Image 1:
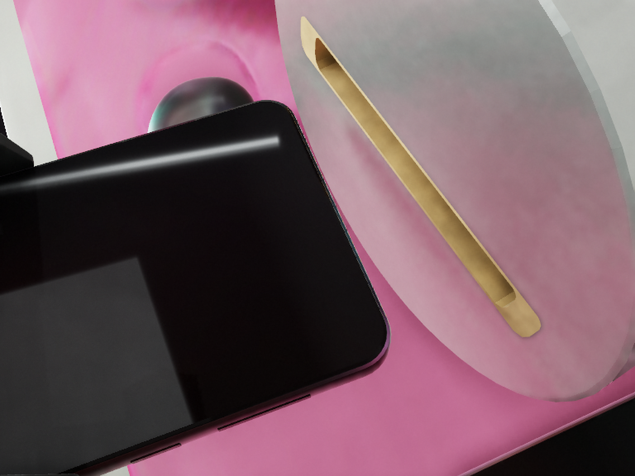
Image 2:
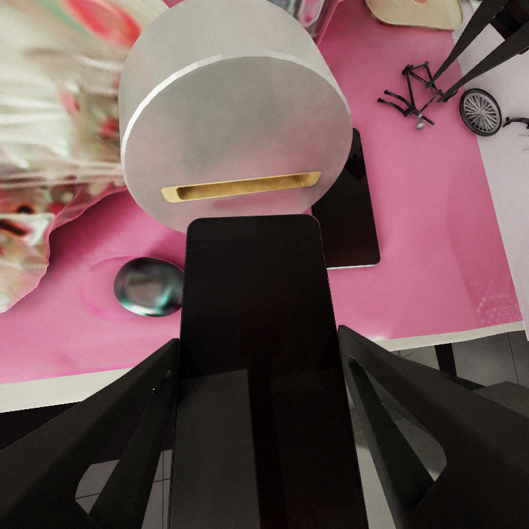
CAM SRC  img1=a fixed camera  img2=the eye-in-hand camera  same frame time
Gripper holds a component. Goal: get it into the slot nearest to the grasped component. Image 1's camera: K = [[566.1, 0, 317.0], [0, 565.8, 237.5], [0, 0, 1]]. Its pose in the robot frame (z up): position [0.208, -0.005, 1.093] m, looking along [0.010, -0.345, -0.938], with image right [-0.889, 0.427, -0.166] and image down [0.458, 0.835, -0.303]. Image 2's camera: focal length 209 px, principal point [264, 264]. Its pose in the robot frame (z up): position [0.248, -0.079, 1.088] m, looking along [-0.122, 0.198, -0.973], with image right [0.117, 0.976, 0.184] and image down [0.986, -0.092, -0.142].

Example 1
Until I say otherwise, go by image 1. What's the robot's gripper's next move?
Swing the component's back end 10 degrees toward the bottom of the picture and 6 degrees toward the viewer, pivoting on its leading end. Turn it 7 degrees clockwise, as seen from its back end. Move the component 0.0032 m toward the top of the picture and 0.0063 m toward the viewer. Then guide it straight in.
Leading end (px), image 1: [337, 212]
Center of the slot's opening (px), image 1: [402, 163]
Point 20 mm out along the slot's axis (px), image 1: [333, 199]
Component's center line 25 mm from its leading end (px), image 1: [241, 243]
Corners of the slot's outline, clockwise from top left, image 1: [315, 33], [519, 296], [502, 312], [314, 63]
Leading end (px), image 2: [254, 217]
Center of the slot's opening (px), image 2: [247, 186]
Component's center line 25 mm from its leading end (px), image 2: [255, 254]
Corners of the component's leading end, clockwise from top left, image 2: [194, 216], [312, 212], [309, 219], [197, 223]
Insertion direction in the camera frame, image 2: [-0.25, -0.92, 0.31]
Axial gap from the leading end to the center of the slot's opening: 0.0186 m
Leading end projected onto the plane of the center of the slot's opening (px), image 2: [247, 194]
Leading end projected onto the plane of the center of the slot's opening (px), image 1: [399, 179]
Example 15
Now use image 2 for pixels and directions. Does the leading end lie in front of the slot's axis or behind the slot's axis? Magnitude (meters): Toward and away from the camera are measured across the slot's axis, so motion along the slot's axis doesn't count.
0.0070 m behind
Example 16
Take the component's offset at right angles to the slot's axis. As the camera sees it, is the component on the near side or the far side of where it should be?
the far side
